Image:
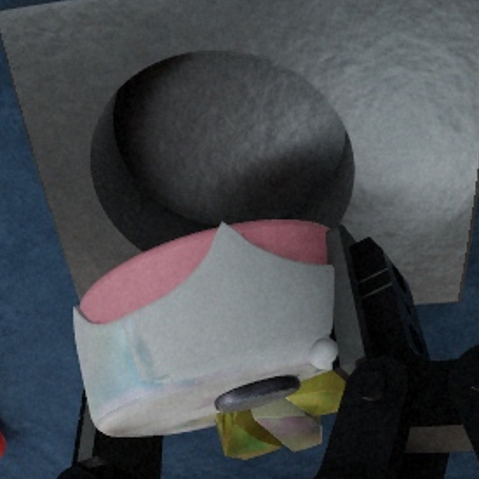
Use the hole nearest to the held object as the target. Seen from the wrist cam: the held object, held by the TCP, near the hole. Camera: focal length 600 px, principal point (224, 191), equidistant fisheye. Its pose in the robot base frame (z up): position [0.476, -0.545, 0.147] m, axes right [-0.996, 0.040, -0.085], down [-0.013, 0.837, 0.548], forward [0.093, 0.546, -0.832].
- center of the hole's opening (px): (220, 177)
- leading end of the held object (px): (212, 284)
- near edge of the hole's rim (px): (239, 52)
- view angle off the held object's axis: 70°
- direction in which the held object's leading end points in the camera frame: [-0.27, -0.84, 0.47]
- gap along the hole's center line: 26 mm
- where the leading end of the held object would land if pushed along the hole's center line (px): (221, 223)
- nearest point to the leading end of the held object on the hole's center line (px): (210, 235)

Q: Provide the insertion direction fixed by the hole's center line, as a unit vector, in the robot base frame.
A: [0.00, 0.00, -1.00]

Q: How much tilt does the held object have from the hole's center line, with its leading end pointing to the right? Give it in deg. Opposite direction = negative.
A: -23

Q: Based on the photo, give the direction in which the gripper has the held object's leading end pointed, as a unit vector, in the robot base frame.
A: [0.32, -0.46, -0.83]

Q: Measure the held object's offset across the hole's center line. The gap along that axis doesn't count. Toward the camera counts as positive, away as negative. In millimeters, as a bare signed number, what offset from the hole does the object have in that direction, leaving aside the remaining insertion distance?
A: -15

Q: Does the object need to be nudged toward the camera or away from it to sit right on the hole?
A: Toward it

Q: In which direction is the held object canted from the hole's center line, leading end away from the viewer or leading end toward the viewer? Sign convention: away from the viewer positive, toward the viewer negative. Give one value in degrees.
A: -25

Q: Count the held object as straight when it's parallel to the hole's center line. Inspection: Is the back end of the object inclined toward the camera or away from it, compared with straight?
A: The back end is inclined 25° away from the camera.

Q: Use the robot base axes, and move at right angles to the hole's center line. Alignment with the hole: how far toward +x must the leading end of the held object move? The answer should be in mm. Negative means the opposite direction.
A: 0
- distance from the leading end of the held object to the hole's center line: 15 mm
